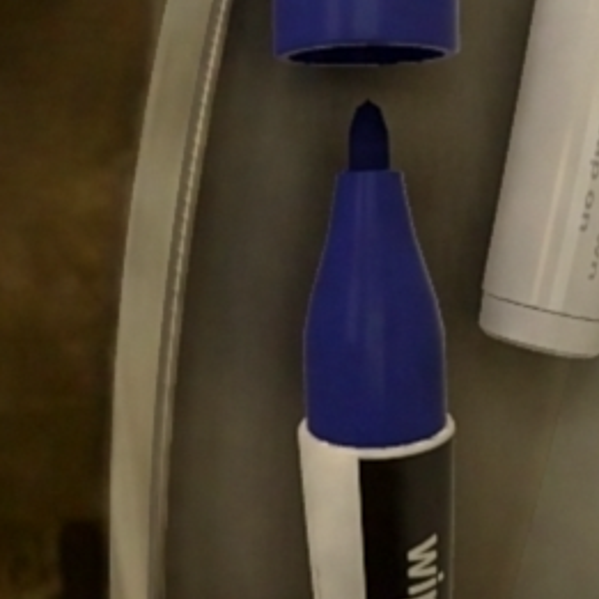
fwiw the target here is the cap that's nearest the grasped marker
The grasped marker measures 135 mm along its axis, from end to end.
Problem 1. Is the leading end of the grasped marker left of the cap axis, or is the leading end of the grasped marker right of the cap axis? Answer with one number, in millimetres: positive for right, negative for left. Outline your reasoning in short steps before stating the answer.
Leading end at (367, 99), cap at (366, 55)
Gap along the axis ≈ 4.4 mm
Pushed straight in, it lands at (367, 57)
Its miss has a component of 0.8 px right
Scale that way ≈ 10.19 px/mm
Offset = 0.8 / 10.19 = 0.1 mm
So: 0.1
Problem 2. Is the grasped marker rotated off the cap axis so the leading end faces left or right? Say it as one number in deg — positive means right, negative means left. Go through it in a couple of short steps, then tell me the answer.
Leading end at (367, 99)
50 mm back along its center line: (381, 541)
If it were straight, that would be at (379, 535)
The difference has a component of 1.3 px right
At about 8.28 px/mm, that's 1.3 / 8.28 = 0.2 mm
Its rear end leans asin(0.2 / 50) = 0° that way
So: 0
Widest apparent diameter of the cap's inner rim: 157 px
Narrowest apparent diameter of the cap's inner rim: 19 px
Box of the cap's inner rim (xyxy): [287, 44, 444, 63]
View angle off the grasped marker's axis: 85 deg
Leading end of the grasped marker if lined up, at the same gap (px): (367, 98)
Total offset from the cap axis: 1.8 mm
